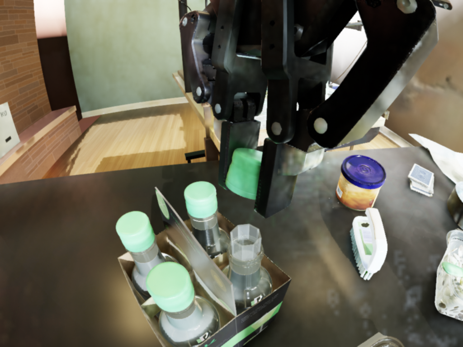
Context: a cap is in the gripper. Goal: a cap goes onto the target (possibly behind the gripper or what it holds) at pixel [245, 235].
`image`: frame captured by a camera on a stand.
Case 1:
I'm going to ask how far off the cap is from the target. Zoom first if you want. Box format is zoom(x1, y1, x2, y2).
zoom(150, 130, 320, 300)
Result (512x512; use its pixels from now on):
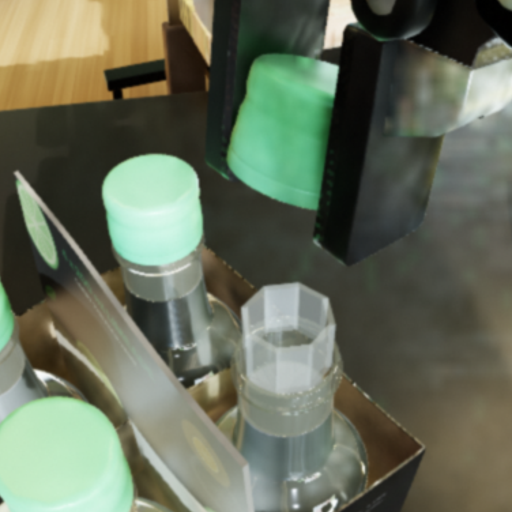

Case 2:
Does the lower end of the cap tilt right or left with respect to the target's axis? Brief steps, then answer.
Lower end at x=296, y=177
10 mm back along its center line: x=312, y=124
If it were straight, that would be at x=297, y=129
The difference has a component of 15.6 px right
At about 5.98 px/mm, that's 15.6 / 5.98 = 2.6 mm
Its upper end leans asin(2.6 / 10) = 15° that way, so its lower end points left
So: left

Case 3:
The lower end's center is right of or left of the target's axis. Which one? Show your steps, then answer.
Lower end at x=296, y=177, target at x=287, y=316
Gap along the axis ≈ 38.4 mm
Pushed straight on, it lands at x=292, y=320
Its miss has a component of 4.7 px right
Scale that way ≈ 4.75 px/mm
Offset = 4.7 / 4.75 = 1.0 mm
So: right

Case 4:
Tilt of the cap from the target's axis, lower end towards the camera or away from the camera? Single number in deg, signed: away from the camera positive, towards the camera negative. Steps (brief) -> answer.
If it were straight, the cap would be seen about 52° from end-on
It's seen about 69° from end-on
Its upper end leans 69 - 52 = 17° away from the camera, so its lower end points towards the camera
So: -17

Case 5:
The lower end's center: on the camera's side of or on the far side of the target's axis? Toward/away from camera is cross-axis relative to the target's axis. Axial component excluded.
camera's side

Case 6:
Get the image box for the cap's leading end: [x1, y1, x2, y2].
[226, 146, 365, 212]

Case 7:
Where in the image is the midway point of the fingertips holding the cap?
x=310, y=197

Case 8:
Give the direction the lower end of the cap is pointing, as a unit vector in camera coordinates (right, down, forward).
[-0.25, 0.91, 0.32]

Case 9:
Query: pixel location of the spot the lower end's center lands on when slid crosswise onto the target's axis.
x=290, y=172
